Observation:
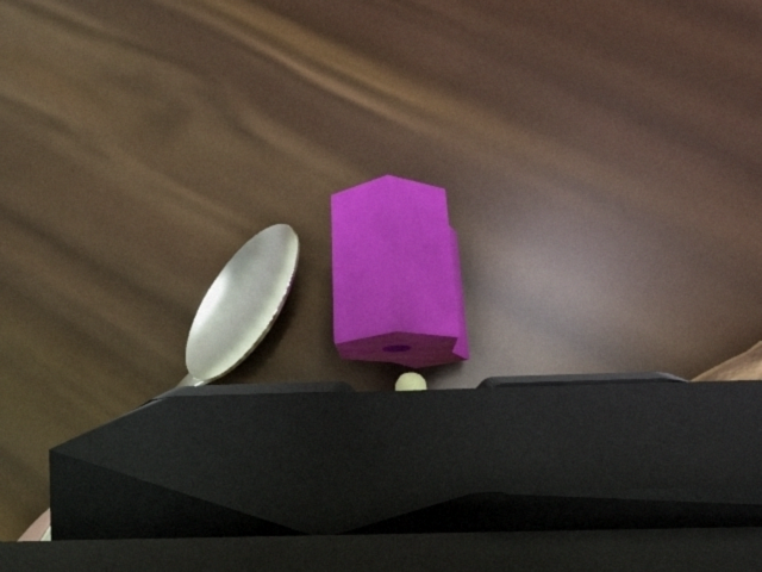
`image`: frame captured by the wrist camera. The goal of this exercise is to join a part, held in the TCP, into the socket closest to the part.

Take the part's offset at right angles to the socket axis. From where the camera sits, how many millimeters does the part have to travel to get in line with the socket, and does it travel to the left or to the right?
3 mm, to the left
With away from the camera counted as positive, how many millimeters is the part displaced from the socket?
-9 mm
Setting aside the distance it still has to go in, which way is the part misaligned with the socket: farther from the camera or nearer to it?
Nearer
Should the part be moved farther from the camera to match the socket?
Yes
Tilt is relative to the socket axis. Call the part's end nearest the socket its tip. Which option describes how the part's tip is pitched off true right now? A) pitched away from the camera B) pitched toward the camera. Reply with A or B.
A
